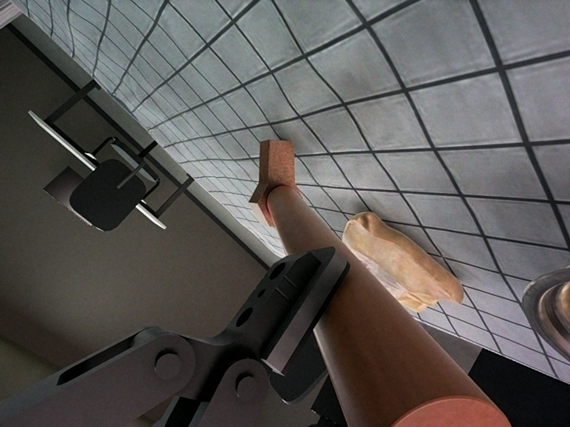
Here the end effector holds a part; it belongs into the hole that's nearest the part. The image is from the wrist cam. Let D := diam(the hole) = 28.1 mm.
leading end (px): [282, 201]
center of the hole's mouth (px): [282, 202]
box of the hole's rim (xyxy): [266, 185, 296, 219]
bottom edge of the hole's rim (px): [280, 219]
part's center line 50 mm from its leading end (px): [291, 215]
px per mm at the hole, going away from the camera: 1.1
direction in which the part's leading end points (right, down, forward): [-0.12, -0.21, 0.97]
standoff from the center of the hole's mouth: 7.3 mm
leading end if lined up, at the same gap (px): [286, 203]
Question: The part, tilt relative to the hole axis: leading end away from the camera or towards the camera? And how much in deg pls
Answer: away, 20.6°
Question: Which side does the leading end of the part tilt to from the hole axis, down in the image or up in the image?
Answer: up
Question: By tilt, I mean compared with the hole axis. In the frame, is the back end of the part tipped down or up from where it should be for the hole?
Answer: down
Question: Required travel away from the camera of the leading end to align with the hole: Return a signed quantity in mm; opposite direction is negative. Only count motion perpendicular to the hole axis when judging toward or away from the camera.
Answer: 3.2
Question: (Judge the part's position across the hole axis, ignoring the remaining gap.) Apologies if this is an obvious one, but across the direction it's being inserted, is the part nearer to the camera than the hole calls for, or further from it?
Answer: nearer
